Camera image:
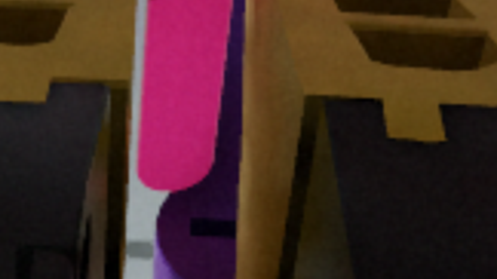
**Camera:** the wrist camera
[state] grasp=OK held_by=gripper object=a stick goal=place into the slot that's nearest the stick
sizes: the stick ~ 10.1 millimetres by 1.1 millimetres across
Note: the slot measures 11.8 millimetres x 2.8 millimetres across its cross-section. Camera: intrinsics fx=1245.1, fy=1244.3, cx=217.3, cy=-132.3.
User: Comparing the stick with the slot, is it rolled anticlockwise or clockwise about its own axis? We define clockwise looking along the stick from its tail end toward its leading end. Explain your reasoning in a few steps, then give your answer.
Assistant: Across its leading end, its midline runs from (145, 191) to (198, 185)
Matched to the slot, that would run from (144, 186) to (199, 189)
So it's rolled about 12° anticlockwise
Answer: anticlockwise
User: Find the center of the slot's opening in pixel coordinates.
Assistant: (235, 229)
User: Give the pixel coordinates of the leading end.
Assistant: (171, 188)
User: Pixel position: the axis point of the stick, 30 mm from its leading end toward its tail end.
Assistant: (187, 22)
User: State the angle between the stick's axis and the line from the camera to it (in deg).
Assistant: 39°
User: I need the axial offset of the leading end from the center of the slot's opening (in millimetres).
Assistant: 2.7 mm
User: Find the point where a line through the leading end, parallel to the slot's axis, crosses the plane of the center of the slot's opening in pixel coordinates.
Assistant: (170, 201)
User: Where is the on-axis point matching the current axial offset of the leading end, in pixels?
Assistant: (237, 216)
